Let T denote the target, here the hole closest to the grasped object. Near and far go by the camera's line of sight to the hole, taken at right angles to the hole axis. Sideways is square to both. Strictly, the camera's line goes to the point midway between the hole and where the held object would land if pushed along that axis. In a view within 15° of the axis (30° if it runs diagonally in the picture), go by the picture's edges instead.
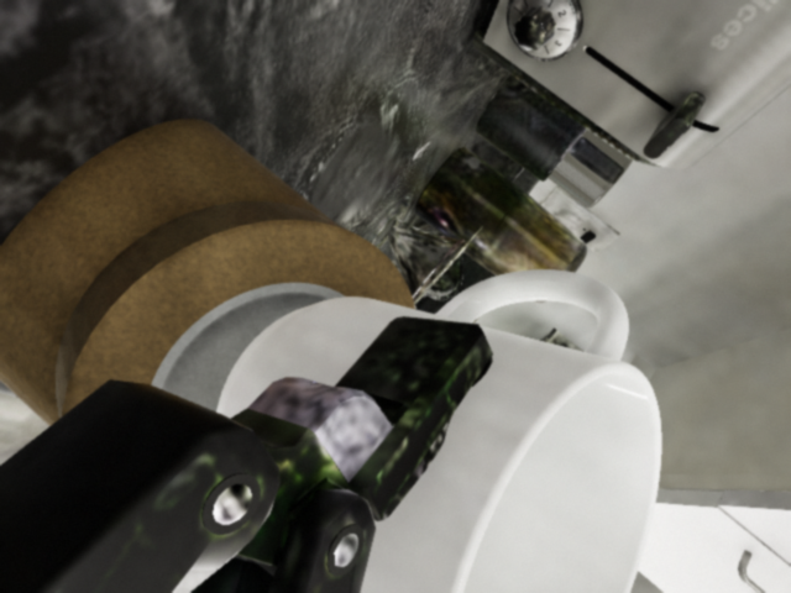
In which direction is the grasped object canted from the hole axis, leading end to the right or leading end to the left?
Left

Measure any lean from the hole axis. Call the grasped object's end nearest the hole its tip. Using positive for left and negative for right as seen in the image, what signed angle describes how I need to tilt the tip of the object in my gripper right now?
-11.3°

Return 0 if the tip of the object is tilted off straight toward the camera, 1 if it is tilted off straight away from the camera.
1

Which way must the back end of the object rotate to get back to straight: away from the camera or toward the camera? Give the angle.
Away from the camera, 6.0°

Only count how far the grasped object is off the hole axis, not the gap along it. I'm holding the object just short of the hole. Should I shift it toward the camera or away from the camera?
I should shift it away from the camera.

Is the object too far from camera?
No
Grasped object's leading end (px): [315, 405]
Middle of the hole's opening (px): [276, 395]
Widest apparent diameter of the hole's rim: 235 px
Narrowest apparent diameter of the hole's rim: 172 px
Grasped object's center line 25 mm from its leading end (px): [363, 433]
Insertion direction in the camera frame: [-0.57, -0.37, 0.73]
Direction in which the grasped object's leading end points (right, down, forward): [-0.67, -0.17, 0.72]
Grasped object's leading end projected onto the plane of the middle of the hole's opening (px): [292, 378]
